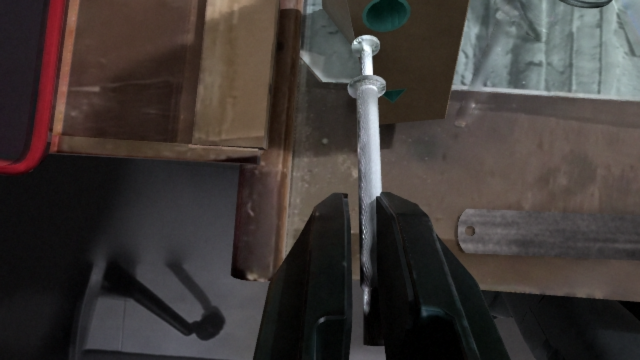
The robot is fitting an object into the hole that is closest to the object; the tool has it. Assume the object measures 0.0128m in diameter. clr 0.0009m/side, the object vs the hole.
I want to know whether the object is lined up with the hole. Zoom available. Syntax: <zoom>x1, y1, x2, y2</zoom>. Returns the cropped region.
<zoom>280, 0, 490, 210</zoom>
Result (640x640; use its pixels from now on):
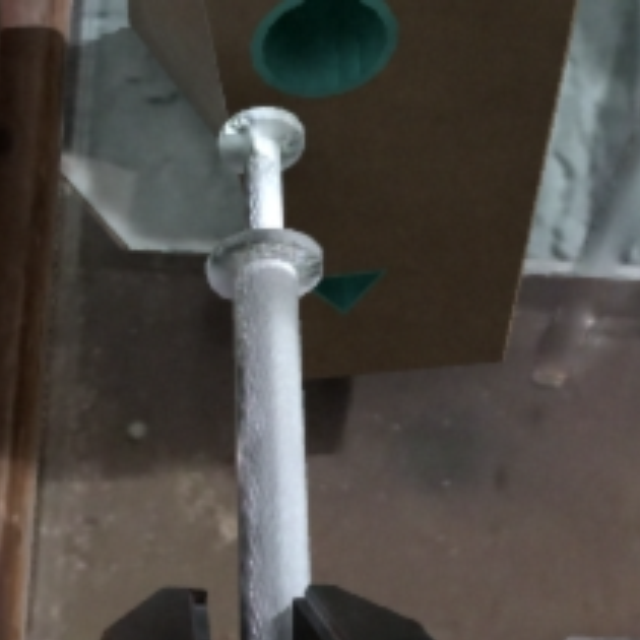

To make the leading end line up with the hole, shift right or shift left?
right
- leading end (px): (261, 137)
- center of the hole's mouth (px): (323, 45)
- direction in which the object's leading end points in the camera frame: [0.02, -0.95, 0.33]
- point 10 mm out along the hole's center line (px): (327, 113)
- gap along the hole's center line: 13 mm
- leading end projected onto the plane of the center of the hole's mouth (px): (258, 50)
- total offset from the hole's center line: 8 mm
